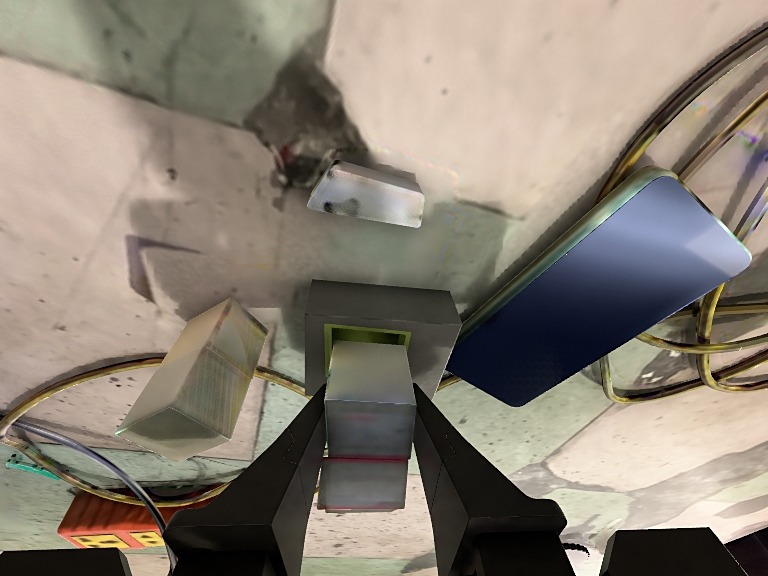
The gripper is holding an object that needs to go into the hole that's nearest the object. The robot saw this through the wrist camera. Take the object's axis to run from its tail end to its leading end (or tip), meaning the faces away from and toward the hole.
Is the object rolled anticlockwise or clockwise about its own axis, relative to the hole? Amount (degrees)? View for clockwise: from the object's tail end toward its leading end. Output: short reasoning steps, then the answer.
Across its leading end, its midline runs from x=334, y=366 to x=404, y=369
Matched to the hole, that would run from x=334, y=364 to x=404, y=370
So it's rolled about 3° anticlockwise
Final answer: 3° anticlockwise
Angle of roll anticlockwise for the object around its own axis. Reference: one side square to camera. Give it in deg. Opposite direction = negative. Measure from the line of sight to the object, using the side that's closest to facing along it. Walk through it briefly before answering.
Across its leading end, its midline runs from x=334, y=366 to x=404, y=369
Square to the camera, that would run from x=334, y=368 to x=404, y=367
So it's rolled about 3° clockwise
Final answer: -3
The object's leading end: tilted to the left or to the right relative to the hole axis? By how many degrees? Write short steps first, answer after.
Leading end at x=369, y=367
30 mm back along its center line: x=369, y=409
If it were straight, that would be at x=371, y=418
The difference has a component of 1.3 px to the left
At about 2.16 px/mm, that's 1.3 / 2.16 = 0.6 mm
Its tail end leans asin(0.6 / 30) = 1° that way, so its leading end points to the right
Final answer: 1° right
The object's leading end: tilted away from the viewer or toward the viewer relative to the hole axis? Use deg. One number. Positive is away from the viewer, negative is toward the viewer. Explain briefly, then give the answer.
If it were straight, the object would be seen about 50° from end-on
It's seen about 38° from end-on
Its tail end leans 50 - 38 = 12° toward the viewer, so its leading end points away from the viewer
Final answer: 12
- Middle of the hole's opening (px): x=365, y=354
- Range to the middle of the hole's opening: 18.6 cm
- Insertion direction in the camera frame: [-0.06, -0.59, 0.81]
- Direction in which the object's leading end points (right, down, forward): [-0.04, -0.41, 0.91]
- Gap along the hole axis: 11.4 mm
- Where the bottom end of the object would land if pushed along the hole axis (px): x=369, y=352
